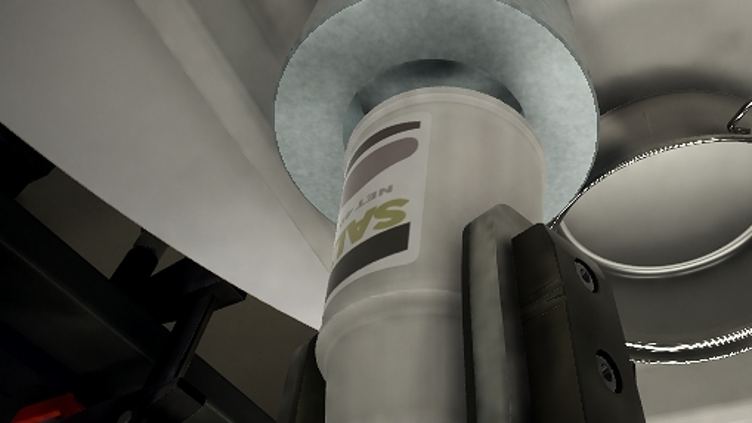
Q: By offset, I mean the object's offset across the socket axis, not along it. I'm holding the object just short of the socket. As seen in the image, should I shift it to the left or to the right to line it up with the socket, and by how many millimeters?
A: To the left, 3 mm
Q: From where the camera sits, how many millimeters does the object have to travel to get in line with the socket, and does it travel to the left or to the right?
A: 3 mm, to the left
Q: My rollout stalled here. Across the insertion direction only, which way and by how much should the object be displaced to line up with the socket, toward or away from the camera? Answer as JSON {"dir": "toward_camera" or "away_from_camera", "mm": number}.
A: {"dir": "away_from_camera", "mm": 3}
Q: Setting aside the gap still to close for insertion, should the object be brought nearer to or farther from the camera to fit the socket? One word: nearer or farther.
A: farther
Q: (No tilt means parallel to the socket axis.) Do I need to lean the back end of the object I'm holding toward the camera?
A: Yes.
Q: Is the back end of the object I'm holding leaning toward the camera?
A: No.
